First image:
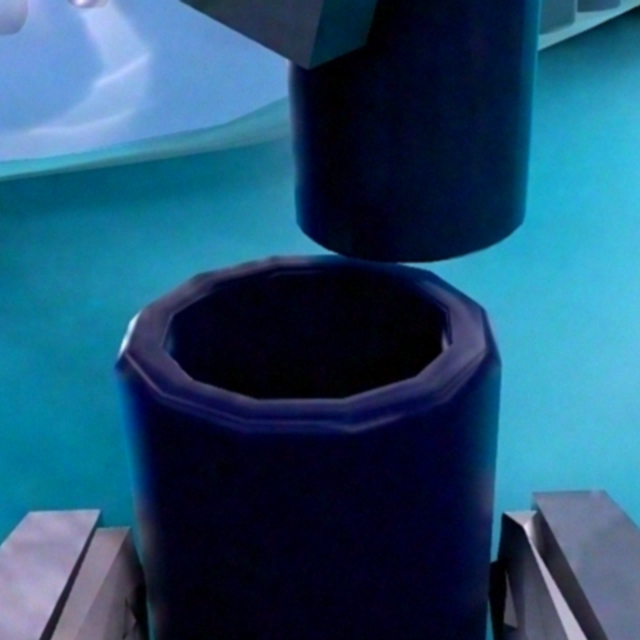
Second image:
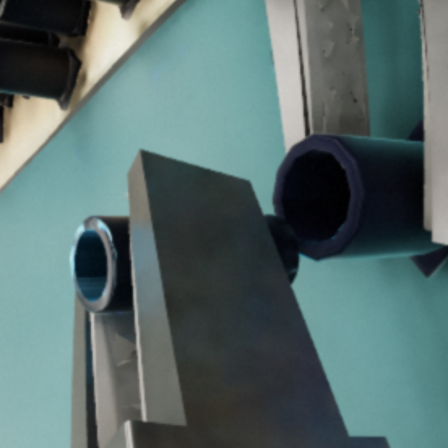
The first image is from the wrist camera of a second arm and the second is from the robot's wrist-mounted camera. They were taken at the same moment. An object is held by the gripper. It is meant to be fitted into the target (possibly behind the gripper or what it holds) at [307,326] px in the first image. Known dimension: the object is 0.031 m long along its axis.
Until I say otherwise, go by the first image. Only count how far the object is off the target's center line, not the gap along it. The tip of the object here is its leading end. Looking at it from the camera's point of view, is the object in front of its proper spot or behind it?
behind

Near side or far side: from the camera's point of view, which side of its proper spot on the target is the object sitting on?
Far side

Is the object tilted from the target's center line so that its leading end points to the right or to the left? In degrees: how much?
0.8° right

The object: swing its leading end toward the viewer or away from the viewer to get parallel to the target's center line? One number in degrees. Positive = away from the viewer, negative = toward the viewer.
1.0

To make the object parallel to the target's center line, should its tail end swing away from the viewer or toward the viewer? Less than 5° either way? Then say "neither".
neither

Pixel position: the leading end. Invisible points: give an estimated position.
(410, 221)

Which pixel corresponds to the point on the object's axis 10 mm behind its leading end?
(410, 18)

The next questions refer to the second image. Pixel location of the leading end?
(272, 254)

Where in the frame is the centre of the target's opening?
(313, 196)

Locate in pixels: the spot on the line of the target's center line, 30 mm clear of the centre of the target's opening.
(135, 190)

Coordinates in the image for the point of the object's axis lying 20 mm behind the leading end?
(163, 262)

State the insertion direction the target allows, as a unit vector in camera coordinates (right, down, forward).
[0.82, 0.12, 0.55]

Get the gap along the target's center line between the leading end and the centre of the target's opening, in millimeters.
1.1

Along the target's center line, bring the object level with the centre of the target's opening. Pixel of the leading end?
(277, 254)

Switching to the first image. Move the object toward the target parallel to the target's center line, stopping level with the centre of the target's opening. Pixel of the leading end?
(409, 240)

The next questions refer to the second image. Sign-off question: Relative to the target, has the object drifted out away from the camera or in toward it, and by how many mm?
Out away from the camera, 7.7 mm

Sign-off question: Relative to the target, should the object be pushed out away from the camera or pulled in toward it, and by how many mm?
In toward the camera, 7.7 mm
